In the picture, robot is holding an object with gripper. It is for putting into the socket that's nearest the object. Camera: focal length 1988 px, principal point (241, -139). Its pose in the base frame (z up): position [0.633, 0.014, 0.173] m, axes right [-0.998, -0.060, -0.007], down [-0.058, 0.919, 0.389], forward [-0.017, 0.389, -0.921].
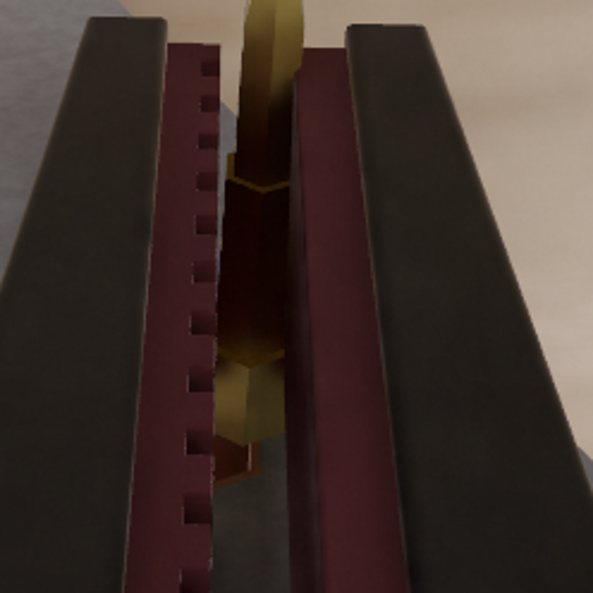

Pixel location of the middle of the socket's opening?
(199, 447)
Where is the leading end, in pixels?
(243, 410)
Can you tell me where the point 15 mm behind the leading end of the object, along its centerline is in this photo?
(259, 211)
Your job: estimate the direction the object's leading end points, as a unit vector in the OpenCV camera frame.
[-0.06, 0.89, 0.45]
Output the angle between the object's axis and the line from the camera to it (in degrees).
48
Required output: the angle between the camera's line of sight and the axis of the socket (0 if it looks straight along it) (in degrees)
51
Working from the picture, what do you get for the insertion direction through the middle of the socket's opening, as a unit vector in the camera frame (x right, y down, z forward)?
[-0.05, 0.92, 0.39]
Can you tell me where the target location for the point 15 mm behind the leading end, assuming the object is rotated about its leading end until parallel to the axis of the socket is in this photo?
(257, 201)
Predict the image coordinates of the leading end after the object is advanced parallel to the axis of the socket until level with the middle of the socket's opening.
(241, 446)
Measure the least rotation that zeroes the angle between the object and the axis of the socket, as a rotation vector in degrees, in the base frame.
[4, 0, 1]
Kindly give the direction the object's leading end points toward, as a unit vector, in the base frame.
[0.00, 1.00, -0.06]
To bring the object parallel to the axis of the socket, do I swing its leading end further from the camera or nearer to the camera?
Nearer
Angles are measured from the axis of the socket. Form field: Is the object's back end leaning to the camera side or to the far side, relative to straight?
The back end leans 4° to the camera side.
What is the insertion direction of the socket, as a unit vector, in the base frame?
[-0.01, 1.00, 0.00]
